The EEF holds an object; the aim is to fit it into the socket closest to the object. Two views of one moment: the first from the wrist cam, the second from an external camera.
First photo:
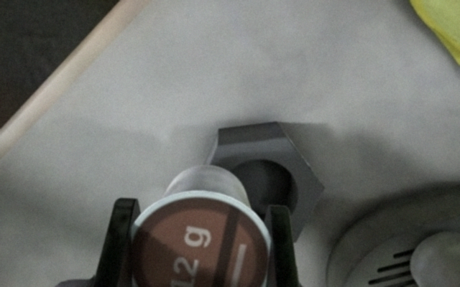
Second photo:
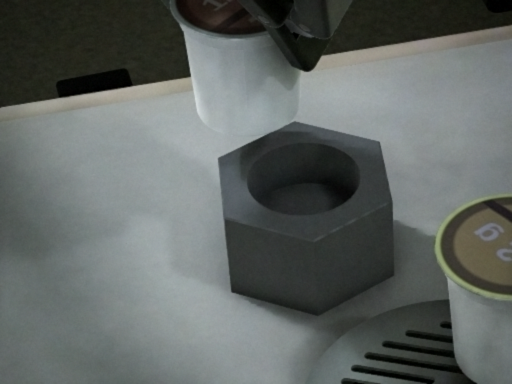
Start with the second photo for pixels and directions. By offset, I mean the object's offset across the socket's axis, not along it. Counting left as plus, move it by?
-17 mm

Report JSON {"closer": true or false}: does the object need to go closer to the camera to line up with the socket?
{"closer": true}
